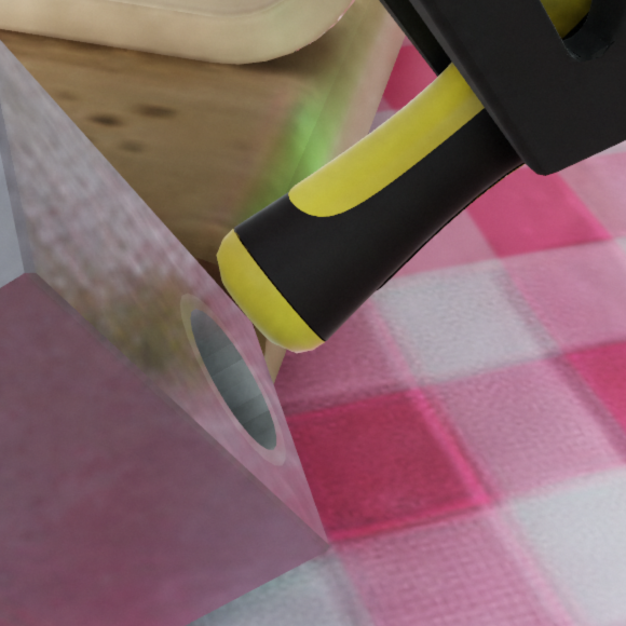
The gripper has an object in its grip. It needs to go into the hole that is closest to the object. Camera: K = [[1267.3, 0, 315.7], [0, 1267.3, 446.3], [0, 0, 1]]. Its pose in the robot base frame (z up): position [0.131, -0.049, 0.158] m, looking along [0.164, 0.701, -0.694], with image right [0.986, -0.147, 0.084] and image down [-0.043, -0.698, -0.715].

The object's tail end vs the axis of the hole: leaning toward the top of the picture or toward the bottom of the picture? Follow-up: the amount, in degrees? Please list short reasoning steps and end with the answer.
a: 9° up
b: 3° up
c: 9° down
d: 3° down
Leading end at [248, 311]
30 mm back along its center line: [434, 158]
If it were straight, that would be at [456, 190]
The difference has a component of 39.8 px toward the top of the picture
At about 8.19 px/mm, that's 39.8 / 8.19 = 4.9 mm
Its tail end leans asin(4.9 / 30) = 9° that way, so its leading end points toward the bottom of the picture
Final answer: a

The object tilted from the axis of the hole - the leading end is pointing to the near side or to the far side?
Near side

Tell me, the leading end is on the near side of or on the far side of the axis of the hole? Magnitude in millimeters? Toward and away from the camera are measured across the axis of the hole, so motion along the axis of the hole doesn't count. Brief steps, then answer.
Leading end at [248, 311], hole at [234, 379]
Gap along the axis ≈ 4.4 mm
Pushed straight in, it lands at [219, 328]
Its miss has a component of 12.1 px to the far side
Scale that way ≈ 1.82 px/mm
Offset = 12.1 / 1.82 = 6.6 mm
Final answer: Far side, 6.6 mm

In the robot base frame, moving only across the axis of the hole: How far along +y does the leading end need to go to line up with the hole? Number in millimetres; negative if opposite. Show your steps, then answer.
Move toward the bottom of the picture ≈ 6.5 mm, along [0.47, -0.61, -0.64]
Move to the far side ≈ -6.6 mm, along [0.30, 0.79, -0.53]
y: 6.5 × -0.61 + -6.6 × 0.79 = -9.2 mm
Final answer: -9.2

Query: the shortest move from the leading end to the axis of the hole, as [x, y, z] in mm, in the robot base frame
[1.1, -9.2, -0.6]

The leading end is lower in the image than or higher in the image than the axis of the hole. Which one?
Higher

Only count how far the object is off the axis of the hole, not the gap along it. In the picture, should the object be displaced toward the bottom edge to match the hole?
Yes

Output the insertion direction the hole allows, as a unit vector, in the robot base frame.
[-0.83, -0.06, -0.55]

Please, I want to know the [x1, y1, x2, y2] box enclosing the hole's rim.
[190, 308, 276, 449]

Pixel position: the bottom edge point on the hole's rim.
[274, 448]

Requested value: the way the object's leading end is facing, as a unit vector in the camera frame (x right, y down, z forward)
[-0.78, 0.62, 0.12]
